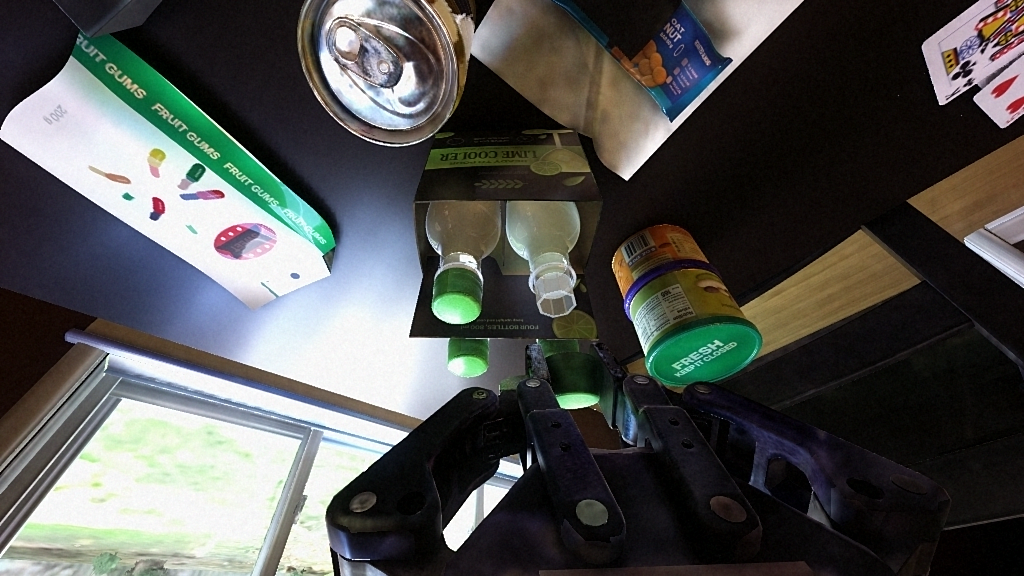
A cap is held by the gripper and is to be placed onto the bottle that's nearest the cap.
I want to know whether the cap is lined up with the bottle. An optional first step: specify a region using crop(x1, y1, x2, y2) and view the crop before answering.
crop(490, 230, 670, 410)
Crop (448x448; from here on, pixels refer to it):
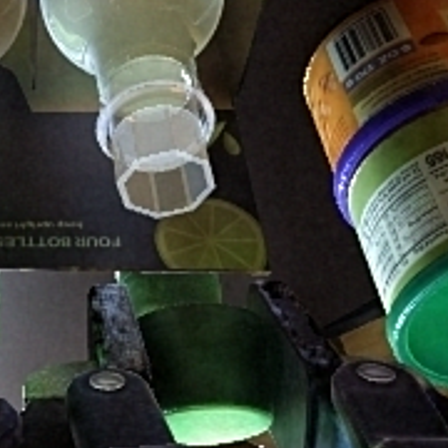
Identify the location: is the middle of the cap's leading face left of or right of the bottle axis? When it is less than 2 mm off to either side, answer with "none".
none
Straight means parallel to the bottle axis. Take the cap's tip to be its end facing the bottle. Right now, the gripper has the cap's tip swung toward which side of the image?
Right
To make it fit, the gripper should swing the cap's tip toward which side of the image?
Left
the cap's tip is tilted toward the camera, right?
yes
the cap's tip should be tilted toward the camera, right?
no
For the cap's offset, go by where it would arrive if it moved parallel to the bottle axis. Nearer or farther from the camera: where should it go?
nearer
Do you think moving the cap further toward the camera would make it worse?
No
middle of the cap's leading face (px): (192, 331)
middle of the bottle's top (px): (166, 184)
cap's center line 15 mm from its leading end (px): (201, 413)
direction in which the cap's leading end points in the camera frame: [-0.03, -0.83, 0.55]
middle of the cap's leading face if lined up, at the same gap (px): (190, 324)
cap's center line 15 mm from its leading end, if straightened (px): (205, 405)
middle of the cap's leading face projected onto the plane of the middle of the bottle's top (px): (167, 191)
